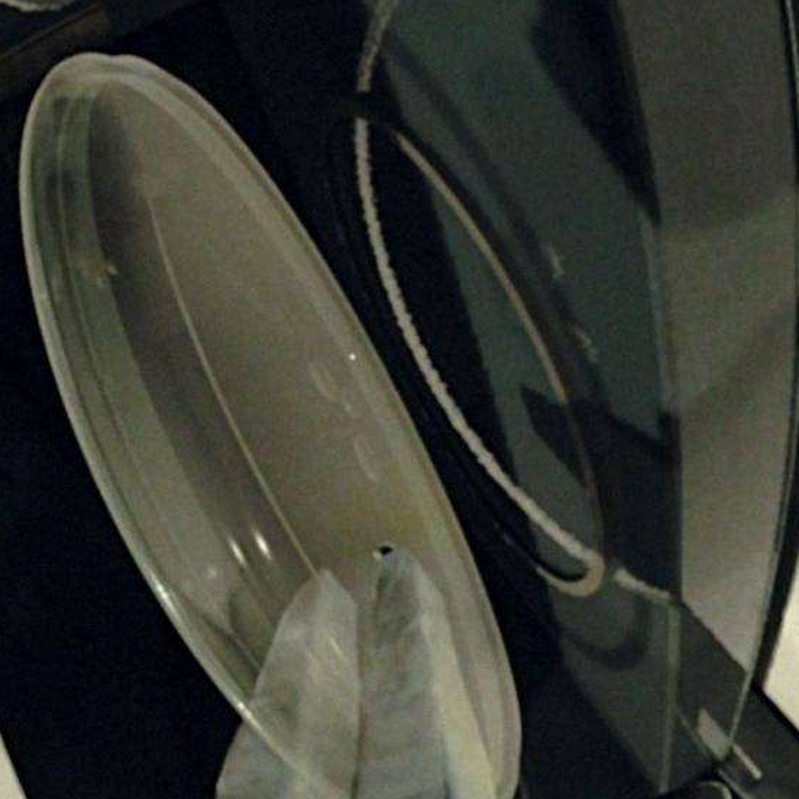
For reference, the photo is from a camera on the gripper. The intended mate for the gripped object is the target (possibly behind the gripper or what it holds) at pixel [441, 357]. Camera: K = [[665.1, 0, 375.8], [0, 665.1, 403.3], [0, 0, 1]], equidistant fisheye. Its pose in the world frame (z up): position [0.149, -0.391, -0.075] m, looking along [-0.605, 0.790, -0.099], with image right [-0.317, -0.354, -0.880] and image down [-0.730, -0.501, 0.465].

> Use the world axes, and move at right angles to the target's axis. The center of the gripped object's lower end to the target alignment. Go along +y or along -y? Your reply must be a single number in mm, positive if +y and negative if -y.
1

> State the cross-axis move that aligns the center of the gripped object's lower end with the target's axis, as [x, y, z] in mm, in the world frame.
[1.8, 0.8, 0.0]

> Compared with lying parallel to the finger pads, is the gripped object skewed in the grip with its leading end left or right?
Right

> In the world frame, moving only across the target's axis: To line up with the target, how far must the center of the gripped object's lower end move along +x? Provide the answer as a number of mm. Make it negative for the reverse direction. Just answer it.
2

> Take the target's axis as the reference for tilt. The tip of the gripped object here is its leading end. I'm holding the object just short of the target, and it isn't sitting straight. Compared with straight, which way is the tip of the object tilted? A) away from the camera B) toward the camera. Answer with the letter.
B

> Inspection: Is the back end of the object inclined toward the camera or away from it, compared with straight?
The back end is inclined 13.4° away from the camera.

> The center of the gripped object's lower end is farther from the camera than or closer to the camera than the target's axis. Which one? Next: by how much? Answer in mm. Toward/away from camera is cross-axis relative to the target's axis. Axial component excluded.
Hard to tell from this view: probably between 6 mm closer and 4 mm farther. I'd look again from closer, or from another side.

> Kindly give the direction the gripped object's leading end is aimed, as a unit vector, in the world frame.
[0.13, -0.19, -0.97]
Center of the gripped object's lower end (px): (362, 405)
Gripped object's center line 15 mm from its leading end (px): (324, 425)
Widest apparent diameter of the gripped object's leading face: 796 px
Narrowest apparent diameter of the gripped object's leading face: 165 px
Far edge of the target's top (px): (404, 378)
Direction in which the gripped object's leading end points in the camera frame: [0.88, -0.45, -0.13]
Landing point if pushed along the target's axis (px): (444, 363)
